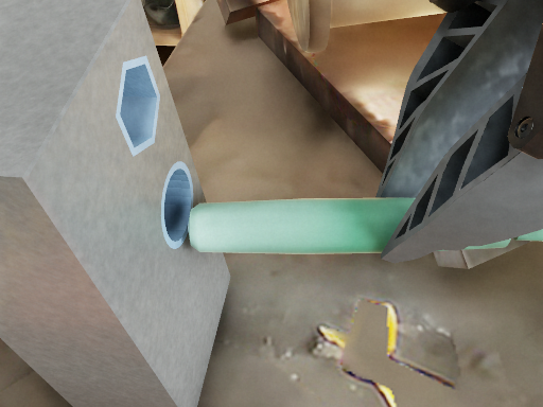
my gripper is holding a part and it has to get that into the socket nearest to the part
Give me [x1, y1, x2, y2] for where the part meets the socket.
[120, 120, 360, 360]
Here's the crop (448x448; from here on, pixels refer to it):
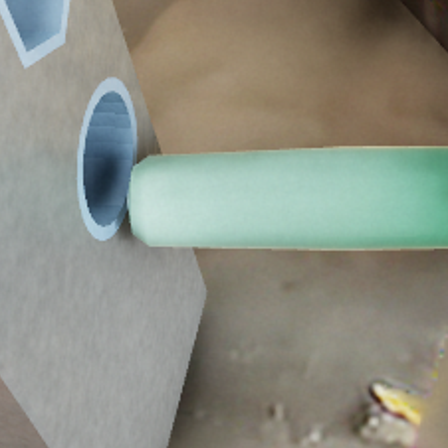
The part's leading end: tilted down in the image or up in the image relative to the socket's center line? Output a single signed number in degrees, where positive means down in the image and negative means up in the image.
4
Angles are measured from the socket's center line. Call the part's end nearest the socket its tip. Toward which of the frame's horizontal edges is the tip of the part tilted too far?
Toward the bottom edge
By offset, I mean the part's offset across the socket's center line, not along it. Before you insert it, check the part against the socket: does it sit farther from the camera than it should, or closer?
Farther
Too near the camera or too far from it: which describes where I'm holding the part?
Too far from it.
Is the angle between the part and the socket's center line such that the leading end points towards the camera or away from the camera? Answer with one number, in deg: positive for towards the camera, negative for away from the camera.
14
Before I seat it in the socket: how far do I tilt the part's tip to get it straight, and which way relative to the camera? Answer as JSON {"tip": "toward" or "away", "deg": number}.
{"tip": "away", "deg": 14}
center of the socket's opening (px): x=109, y=159
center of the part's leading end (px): x=126, y=200
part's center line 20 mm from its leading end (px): x=257, y=200
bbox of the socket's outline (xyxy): [82, 91, 132, 227]
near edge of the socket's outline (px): x=83, y=155
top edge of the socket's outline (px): x=114, y=91
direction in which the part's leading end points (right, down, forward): [-1.00, 0.00, -0.04]
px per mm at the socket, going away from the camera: 2.5
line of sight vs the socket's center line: 69 deg
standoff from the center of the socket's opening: 0.9 mm
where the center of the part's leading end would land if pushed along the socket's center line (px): x=121, y=200
